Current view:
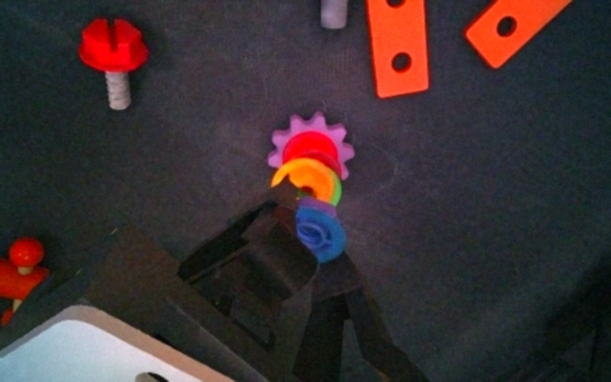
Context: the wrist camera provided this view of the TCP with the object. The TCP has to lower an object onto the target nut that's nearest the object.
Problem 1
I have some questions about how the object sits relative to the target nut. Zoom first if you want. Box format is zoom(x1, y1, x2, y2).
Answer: zoom(250, 130, 370, 250)
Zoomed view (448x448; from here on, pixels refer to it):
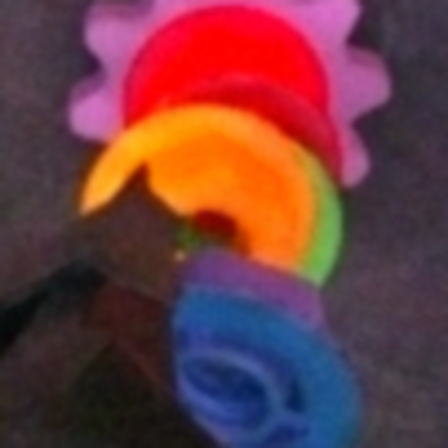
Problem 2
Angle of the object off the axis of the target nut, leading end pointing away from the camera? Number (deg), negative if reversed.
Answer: -9.8
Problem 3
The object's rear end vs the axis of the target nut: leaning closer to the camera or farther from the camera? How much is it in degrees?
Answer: Farther, 9.8°
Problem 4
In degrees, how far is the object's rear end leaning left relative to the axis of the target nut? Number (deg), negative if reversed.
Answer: 15.3
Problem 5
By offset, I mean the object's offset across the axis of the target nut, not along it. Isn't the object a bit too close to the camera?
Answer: Yes
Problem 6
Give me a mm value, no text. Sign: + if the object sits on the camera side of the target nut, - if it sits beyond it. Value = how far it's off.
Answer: 4.5
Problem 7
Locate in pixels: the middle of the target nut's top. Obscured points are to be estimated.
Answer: (204, 253)
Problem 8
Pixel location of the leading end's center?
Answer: (232, 329)
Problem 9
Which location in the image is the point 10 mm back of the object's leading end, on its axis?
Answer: (218, 386)
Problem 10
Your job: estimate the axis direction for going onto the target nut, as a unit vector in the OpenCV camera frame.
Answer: [-0.07, -0.46, 0.88]
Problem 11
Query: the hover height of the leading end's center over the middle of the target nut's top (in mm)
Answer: 28.7 mm
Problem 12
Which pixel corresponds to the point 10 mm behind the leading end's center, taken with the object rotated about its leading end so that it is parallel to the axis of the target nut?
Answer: (239, 373)
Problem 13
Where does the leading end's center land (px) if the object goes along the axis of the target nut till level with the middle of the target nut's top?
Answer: (216, 222)
